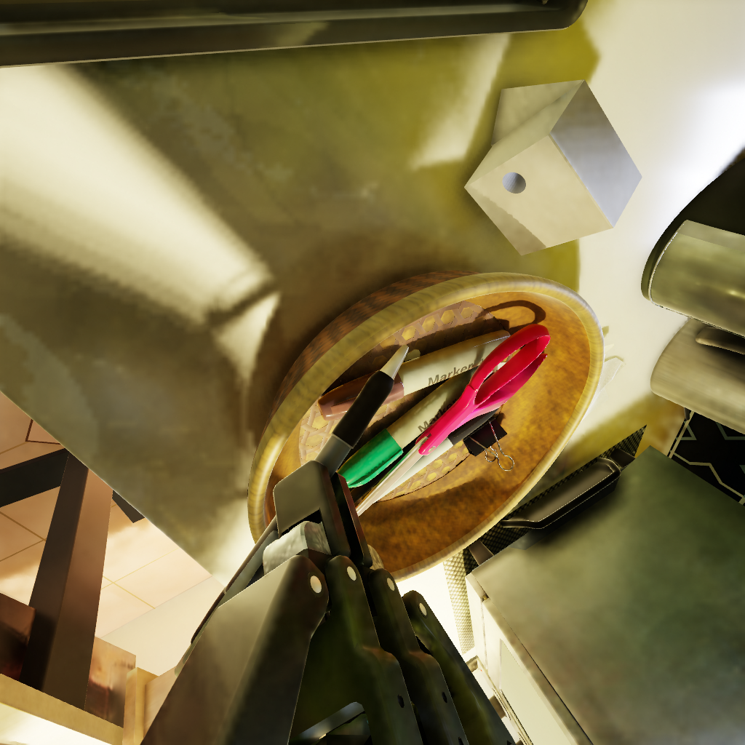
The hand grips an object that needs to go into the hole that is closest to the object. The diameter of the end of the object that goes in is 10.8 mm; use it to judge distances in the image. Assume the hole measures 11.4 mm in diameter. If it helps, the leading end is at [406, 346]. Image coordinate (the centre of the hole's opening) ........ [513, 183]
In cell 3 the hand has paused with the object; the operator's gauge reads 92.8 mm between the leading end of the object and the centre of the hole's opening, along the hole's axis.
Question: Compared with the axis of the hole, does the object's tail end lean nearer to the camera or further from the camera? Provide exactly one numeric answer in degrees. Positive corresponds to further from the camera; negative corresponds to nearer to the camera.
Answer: -1

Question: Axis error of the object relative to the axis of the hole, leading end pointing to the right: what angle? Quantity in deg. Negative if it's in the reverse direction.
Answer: +1

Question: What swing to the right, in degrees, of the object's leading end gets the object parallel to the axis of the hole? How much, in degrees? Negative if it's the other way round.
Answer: -1

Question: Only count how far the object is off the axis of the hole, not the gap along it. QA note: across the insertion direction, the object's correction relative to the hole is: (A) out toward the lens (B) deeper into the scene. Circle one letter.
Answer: A

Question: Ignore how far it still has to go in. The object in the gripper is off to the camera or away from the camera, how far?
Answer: Away from the camera, 6.1 mm.

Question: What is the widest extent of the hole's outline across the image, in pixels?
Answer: 25 px

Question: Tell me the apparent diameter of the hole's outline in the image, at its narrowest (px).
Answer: 20 px

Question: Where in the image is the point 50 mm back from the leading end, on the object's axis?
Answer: [339, 444]

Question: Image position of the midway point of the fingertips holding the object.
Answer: [310, 481]

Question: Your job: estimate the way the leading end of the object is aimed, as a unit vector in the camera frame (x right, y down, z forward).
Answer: [0.56, -0.80, 0.21]

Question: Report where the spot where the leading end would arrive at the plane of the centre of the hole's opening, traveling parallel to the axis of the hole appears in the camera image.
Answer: [508, 191]
